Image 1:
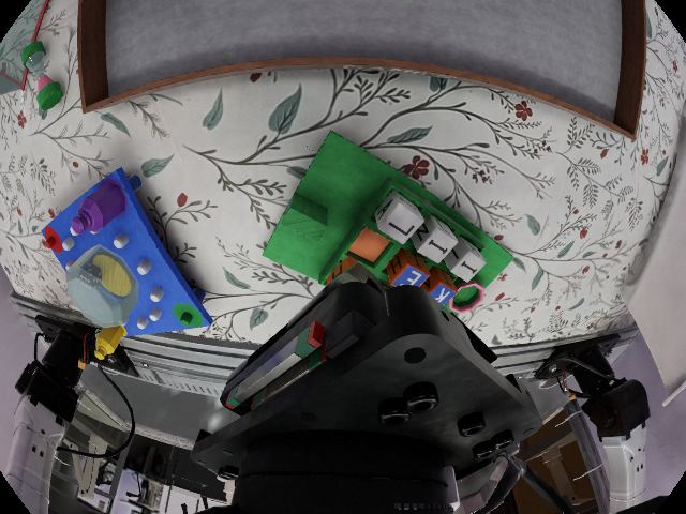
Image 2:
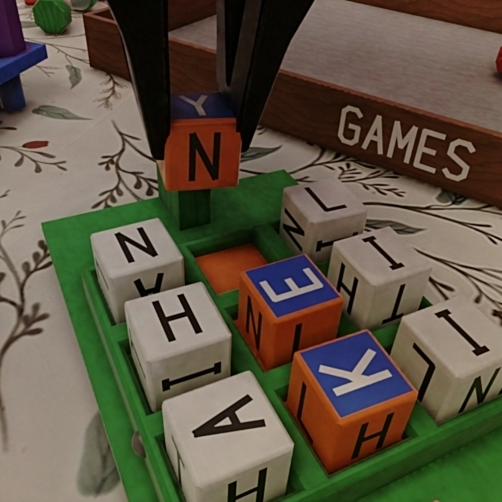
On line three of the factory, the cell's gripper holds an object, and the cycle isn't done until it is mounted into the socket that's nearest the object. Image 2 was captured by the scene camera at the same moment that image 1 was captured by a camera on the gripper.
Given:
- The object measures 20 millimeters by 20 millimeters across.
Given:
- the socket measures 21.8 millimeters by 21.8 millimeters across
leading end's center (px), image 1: [350, 275]
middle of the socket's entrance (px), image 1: [369, 248]
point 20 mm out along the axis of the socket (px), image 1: [373, 266]
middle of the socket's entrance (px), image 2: [236, 258]
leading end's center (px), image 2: [195, 173]
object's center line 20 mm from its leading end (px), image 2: [197, 105]
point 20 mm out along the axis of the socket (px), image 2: [238, 204]
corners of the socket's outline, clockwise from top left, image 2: [186, 245], [254, 228], [288, 272], [216, 294]
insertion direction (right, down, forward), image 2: [-0.05, 0.77, 0.64]
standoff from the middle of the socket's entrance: 26 mm
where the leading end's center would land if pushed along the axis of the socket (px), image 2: [197, 244]
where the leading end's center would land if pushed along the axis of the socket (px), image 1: [348, 250]

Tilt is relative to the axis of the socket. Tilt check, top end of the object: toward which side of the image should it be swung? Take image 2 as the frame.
Left

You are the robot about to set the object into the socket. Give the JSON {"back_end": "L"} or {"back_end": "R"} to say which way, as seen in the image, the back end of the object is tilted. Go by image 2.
{"back_end": "R"}

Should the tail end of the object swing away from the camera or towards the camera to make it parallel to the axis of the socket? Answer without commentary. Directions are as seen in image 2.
towards

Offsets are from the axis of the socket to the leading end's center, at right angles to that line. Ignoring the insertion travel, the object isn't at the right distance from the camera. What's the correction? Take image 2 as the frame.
Bring it closer to the camera.

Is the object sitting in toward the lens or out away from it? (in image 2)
out

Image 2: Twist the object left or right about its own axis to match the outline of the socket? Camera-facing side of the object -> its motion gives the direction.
right

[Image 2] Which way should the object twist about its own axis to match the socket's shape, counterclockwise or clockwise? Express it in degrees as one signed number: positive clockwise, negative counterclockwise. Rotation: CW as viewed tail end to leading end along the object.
-10
